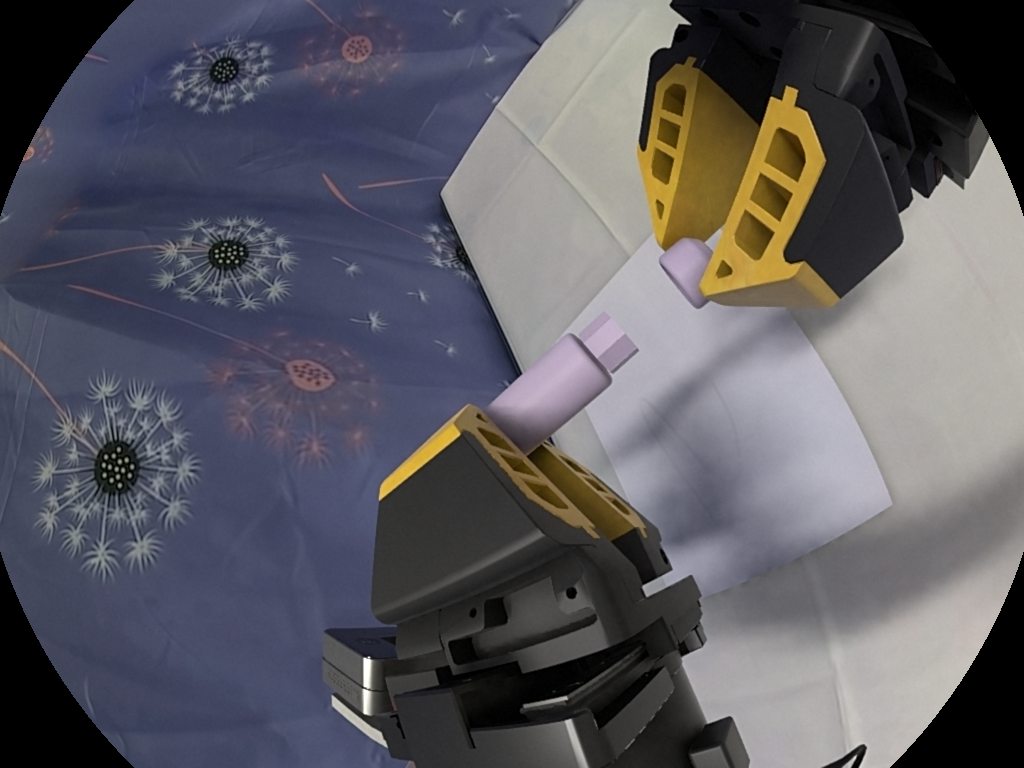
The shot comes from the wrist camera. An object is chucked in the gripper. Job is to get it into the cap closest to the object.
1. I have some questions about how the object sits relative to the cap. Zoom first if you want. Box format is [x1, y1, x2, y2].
[410, 200, 690, 480]
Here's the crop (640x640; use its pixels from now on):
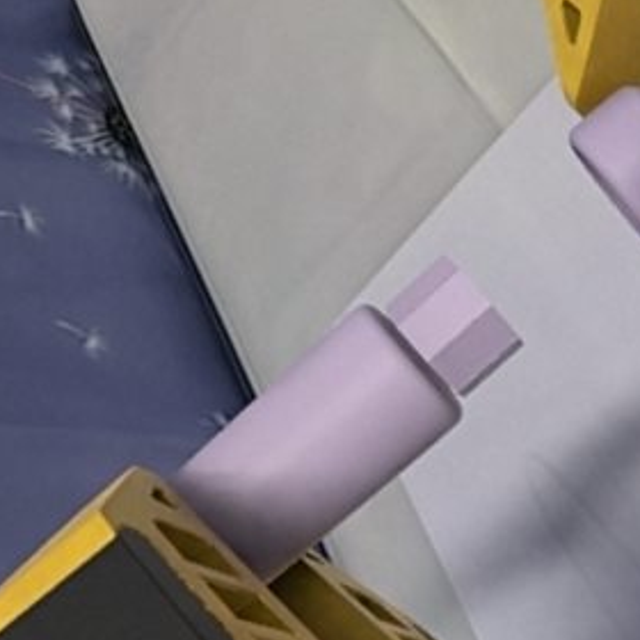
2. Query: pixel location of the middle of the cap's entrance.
(611, 194)
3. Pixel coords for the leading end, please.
(484, 298)
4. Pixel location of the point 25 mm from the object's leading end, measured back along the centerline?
(352, 417)
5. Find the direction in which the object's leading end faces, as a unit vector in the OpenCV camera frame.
[0.70, -0.65, -0.29]
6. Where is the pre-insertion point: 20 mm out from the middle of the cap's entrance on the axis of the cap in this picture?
(506, 278)
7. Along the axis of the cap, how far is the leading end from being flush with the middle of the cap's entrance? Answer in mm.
23.3 mm
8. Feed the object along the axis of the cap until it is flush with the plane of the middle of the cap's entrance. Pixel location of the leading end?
(615, 193)
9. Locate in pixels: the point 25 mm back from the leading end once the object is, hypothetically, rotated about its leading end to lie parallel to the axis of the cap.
(350, 404)
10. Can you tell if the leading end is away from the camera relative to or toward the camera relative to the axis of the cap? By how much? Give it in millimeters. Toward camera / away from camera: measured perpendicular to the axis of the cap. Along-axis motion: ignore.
Unclear from this view: probably between 22.0 mm toward and 1.0 mm toward. A closer look or another angle would help.
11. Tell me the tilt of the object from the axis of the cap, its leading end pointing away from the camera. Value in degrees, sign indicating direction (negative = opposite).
9
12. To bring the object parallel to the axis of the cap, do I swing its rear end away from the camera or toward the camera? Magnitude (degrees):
Away, 9°
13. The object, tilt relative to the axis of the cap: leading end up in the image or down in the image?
Up
